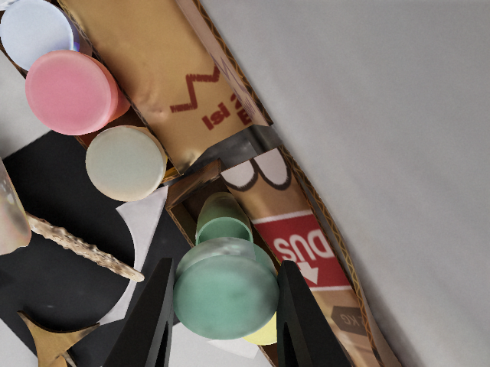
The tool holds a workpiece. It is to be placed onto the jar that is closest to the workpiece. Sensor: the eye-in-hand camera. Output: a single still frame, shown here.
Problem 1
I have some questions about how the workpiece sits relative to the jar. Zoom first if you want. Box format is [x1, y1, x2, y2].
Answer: [130, 97, 400, 367]
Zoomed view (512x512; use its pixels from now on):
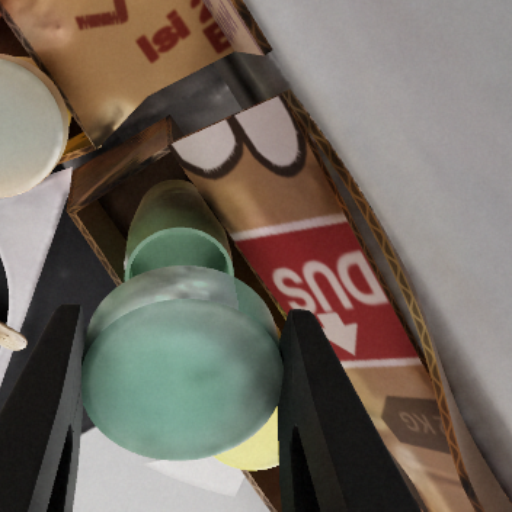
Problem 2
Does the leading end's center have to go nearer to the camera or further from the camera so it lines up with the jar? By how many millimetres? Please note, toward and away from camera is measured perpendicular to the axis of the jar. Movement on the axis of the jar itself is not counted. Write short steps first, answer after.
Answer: Leading end at (182, 346), jar at (179, 278)
Gap along the axis ≈ 43.6 mm
Pushed straight on, it lands at (175, 246)
Its miss has a component of 32.4 px nearer to the camera
Scale that way ≈ 4.06 px/mm
Offset = 32.4 / 4.06 = 8.0 mm
So: Further, 8.0 mm
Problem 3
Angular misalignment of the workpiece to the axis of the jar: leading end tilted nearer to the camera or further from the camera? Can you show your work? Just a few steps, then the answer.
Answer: If it were straight, the workpiece would be seen about 30° from end-on
It's seen about 38° from end-on
Its rear end leans 38 - 30 = 8° further from the camera, so its leading end points nearer to the camera
So: Nearer
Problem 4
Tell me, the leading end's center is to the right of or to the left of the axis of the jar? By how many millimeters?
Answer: Left, 0.4 mm
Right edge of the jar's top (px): (234, 274)
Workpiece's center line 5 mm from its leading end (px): (182, 367)
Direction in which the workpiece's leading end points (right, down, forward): [-0.07, -0.37, 0.93]
